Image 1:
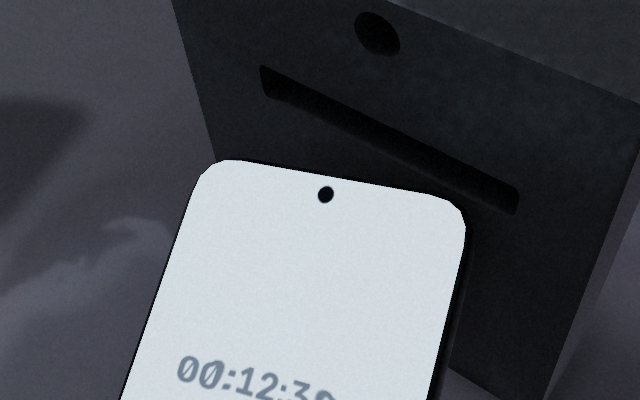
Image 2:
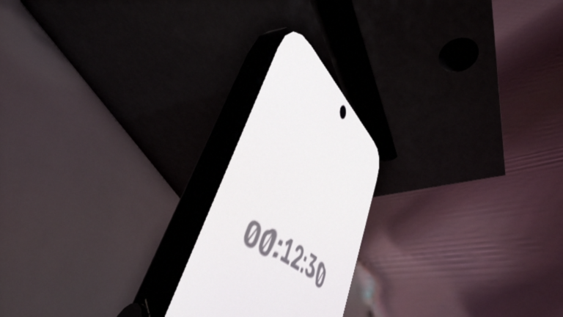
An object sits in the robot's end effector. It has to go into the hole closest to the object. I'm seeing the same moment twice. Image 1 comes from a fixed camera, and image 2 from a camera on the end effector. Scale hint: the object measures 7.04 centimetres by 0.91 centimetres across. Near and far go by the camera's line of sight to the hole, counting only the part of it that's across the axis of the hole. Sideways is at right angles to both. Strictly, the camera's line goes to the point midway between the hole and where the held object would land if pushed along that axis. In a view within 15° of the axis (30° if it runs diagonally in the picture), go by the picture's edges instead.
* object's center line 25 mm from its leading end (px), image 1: (308, 277)
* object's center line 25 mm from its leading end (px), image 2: (311, 167)
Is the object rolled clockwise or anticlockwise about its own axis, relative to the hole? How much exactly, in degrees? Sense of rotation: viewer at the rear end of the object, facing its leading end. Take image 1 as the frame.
anticlockwise, 4 degrees
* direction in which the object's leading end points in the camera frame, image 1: [0.28, -0.93, 0.26]
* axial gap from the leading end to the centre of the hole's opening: 11.4 mm
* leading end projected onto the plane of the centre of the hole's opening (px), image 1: (365, 147)
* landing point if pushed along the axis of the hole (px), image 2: (335, 78)
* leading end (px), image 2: (334, 97)
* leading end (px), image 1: (338, 178)
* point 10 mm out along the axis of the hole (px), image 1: (354, 164)
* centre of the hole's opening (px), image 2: (357, 83)
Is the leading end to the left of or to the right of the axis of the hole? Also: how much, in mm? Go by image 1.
left, 0.8 mm
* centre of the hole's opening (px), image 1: (378, 137)
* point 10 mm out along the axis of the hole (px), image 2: (357, 100)
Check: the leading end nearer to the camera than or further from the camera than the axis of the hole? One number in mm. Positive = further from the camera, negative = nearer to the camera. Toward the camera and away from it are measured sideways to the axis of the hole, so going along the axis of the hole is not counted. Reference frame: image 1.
7.5
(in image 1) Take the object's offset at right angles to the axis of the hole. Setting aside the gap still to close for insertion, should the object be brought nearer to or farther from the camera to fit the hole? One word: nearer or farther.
nearer
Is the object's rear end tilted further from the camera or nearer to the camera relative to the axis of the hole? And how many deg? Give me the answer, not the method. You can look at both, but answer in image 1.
further, 10 degrees
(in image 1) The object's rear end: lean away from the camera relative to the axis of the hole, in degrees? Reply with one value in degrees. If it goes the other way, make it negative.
10
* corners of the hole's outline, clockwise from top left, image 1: (257, 62), (520, 190), (514, 221), (263, 94)
